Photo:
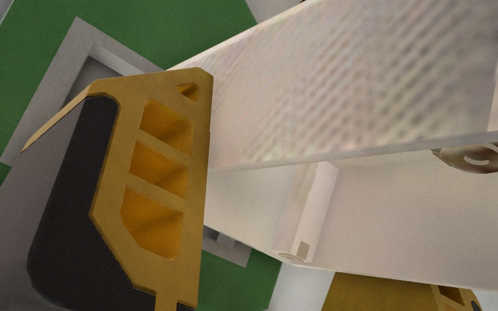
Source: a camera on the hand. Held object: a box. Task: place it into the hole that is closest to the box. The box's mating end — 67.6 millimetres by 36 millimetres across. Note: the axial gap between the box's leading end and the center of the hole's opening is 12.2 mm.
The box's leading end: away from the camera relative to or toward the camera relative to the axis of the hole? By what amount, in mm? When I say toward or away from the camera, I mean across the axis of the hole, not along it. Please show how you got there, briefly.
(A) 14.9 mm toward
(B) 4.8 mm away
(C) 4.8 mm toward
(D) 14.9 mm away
Leading end at [230, 174], hole at [167, 152]
Gap along the axis ≈ 12.2 mm
Pushed straight in, it lands at [210, 175]
Its miss has a component of 40.7 px away from the camera
Scale that way ≈ 2.73 px/mm
Offset = 40.7 / 2.73 = 14.9 mm
Final answer: D
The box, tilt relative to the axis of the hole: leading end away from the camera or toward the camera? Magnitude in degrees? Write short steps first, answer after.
If it were straight, the box would be seen about 33° from end-on
It's seen about 32° from end-on
Its rear end leans 33 - 32 = 1° toward the camera, so its leading end points away from the camera
Final answer: 1° away
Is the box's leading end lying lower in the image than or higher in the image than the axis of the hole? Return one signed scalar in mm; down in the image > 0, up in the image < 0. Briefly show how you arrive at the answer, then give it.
Leading end at [230, 174], hole at [167, 152]
Gap along the axis ≈ 12.2 mm
Pushed straight in, it lands at [210, 175]
Its miss has a component of 28.1 px down in the image
Scale that way ≈ 3.08 px/mm
Offset = 28.1 / 3.08 = 9.1 mm
Final answer: +9.1
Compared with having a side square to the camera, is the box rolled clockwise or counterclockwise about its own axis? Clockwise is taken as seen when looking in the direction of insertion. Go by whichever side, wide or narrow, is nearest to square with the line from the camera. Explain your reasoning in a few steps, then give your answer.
Across its leading end, its midline runs from [210, 227] to [249, 124]
Square to the camera, that would run from [233, 231] to [227, 117]
So it's rolled about 28° clockwise
Final answer: Clockwise
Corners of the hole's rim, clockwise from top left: [92, 41], [267, 146], [232, 248], [34, 159]
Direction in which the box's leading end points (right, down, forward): [-0.56, 0.06, 0.83]
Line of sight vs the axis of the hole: 26°
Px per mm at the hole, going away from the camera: 2.9
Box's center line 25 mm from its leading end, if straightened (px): [280, 171]
